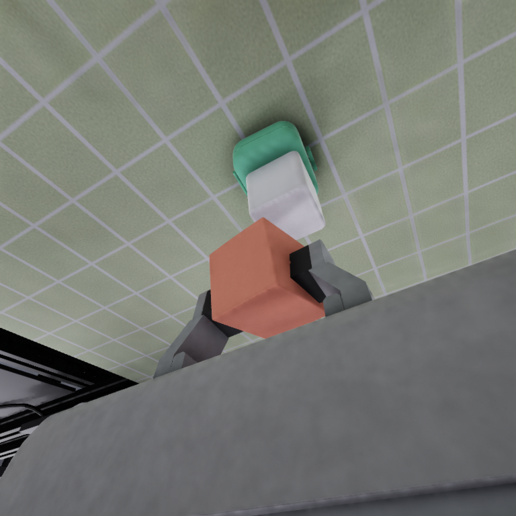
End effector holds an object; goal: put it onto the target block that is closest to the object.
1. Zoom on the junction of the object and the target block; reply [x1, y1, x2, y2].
[130, 170, 340, 380]
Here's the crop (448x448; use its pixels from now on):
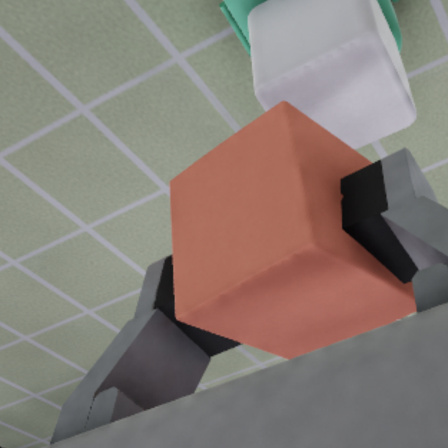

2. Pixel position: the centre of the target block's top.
(337, 108)

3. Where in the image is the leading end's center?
(279, 176)

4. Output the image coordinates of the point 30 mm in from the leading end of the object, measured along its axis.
(296, 296)

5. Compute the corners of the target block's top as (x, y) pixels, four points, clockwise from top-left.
(246, 91), (376, 29), (422, 123), (305, 173)

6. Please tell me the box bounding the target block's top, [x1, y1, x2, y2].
[246, 29, 422, 173]

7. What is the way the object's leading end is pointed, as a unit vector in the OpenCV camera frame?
[-0.10, -0.78, 0.62]

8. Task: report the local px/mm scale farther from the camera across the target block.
3.1

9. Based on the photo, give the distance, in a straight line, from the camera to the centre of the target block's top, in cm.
16.0 cm

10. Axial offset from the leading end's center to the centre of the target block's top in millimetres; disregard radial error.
22.5 mm

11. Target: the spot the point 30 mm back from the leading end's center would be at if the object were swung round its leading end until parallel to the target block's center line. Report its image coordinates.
(293, 289)

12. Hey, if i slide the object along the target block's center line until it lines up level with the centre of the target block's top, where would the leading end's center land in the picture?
(272, 111)

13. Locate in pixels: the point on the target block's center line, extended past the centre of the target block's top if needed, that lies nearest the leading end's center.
(352, 172)

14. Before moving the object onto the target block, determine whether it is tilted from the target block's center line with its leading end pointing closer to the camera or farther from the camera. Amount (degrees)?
closer, 5°

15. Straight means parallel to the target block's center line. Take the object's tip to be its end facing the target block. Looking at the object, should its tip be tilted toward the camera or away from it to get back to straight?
away

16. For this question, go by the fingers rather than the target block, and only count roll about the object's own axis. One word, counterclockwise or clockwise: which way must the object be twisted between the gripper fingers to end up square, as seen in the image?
clockwise

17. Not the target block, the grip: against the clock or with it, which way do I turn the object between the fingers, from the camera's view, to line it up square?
with

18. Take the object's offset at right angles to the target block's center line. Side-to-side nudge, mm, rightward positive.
15.9 mm

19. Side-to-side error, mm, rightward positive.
-15.9 mm

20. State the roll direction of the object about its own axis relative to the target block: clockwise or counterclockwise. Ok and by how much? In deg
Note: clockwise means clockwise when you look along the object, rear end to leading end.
counterclockwise, 16°

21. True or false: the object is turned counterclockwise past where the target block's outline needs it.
True

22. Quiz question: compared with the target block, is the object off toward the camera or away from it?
Toward it

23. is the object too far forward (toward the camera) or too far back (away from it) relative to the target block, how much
too far forward, 2.7 mm
